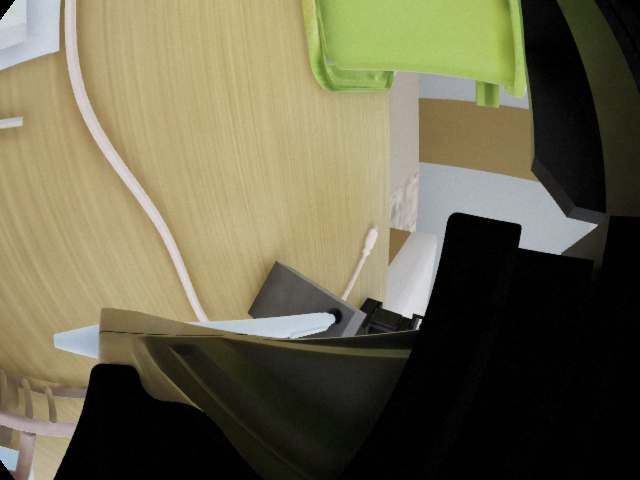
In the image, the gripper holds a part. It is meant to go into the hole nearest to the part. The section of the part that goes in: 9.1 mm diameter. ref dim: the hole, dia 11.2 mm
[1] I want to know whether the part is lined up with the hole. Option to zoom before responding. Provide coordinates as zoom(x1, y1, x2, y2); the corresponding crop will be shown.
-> zoom(270, 270, 370, 370)
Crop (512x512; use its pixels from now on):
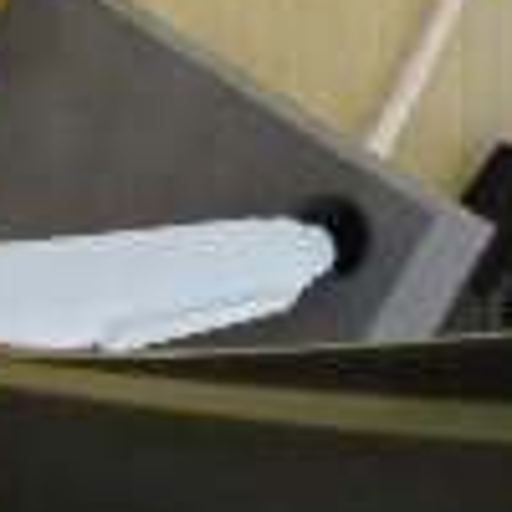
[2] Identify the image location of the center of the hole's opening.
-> [326, 237]
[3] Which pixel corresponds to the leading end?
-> [310, 250]
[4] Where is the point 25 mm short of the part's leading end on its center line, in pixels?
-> [216, 267]
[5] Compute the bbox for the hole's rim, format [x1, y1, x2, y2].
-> [286, 193, 368, 281]
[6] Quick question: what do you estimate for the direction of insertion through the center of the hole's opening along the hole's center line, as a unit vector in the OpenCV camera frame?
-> [0.46, 0.31, 0.83]
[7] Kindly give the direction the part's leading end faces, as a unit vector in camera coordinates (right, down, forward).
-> [0.44, 0.19, 0.88]
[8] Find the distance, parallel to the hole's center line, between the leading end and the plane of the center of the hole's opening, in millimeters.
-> 1.5 mm
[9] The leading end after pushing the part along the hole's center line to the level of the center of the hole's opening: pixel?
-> [316, 251]
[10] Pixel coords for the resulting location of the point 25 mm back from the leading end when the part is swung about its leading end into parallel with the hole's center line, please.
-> [213, 238]
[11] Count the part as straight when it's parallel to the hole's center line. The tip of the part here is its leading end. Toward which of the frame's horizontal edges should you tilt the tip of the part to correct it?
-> Toward the bottom edge
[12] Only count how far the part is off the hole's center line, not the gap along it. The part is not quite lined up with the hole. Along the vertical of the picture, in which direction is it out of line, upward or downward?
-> Downward
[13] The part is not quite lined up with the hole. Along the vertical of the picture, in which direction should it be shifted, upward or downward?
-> Upward
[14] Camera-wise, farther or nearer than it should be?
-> Farther
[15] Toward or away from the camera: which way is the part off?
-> Away from the camera
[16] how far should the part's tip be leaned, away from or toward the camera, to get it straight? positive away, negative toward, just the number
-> -2°
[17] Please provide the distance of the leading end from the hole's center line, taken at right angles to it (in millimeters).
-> 2.3 mm
